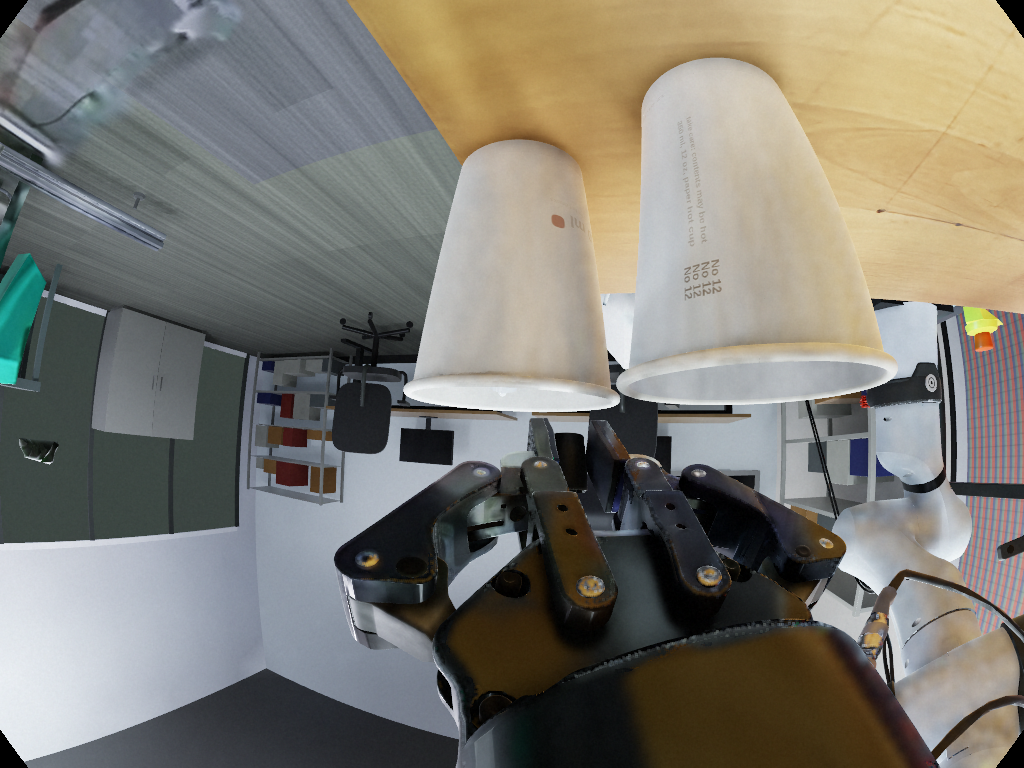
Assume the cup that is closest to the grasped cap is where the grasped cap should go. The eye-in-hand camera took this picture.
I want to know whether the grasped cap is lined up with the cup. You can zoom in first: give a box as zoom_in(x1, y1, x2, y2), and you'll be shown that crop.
zoom_in(320, 140, 800, 620)
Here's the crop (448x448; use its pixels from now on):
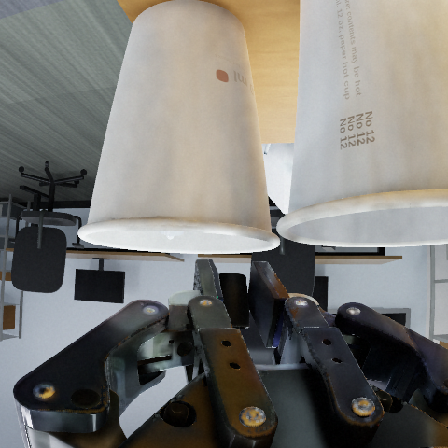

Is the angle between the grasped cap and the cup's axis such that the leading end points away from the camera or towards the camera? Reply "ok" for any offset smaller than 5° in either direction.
away

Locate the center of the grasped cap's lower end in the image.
[228, 276]

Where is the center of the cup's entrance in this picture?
[179, 244]

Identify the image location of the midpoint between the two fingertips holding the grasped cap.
[229, 279]

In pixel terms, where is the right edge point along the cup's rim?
[273, 247]

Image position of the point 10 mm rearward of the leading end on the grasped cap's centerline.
[229, 298]

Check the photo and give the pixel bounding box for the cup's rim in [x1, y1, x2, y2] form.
[84, 230, 272, 253]

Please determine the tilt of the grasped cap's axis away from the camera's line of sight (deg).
77

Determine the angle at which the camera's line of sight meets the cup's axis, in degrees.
84

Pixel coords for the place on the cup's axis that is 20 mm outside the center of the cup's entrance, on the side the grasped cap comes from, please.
[177, 289]

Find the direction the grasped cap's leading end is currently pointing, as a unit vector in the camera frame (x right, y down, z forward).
[0.03, -0.94, 0.35]

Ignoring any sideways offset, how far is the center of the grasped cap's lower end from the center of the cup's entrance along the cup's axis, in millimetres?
13.3 mm

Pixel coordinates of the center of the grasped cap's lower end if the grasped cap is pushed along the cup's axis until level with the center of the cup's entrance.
[229, 247]

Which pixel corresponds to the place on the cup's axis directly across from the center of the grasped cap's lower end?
[177, 274]

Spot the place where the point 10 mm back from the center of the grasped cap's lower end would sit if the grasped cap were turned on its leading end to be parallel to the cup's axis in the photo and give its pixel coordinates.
[228, 298]
